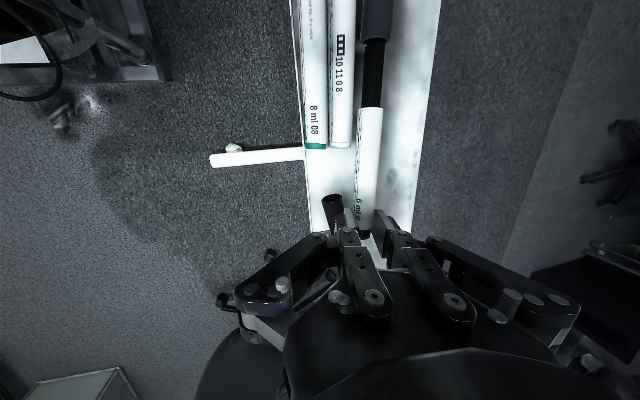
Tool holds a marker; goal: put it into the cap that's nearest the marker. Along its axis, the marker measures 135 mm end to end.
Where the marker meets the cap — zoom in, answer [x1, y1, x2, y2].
[330, 20, 440, 130]
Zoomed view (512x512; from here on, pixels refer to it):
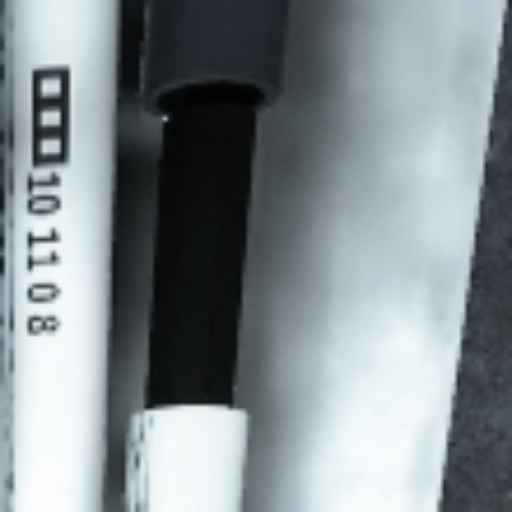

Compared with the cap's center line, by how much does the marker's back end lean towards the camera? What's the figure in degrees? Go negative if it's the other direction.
8

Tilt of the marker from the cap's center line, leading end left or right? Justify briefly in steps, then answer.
Leading end at (209, 126)
50 mm back along its center line: (182, 496)
If it were straight, that would be at (173, 498)
The difference has a component of 8.7 px right
At about 6.42 px/mm, that's 8.7 / 6.42 = 1.4 mm
Its back end leans asin(1.4 / 50) = 2° that way, so its leading end points left
=> Left

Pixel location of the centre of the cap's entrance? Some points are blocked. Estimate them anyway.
(209, 97)

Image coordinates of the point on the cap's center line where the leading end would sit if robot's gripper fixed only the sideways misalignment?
(206, 132)

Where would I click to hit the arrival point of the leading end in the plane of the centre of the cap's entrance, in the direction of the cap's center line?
(213, 90)
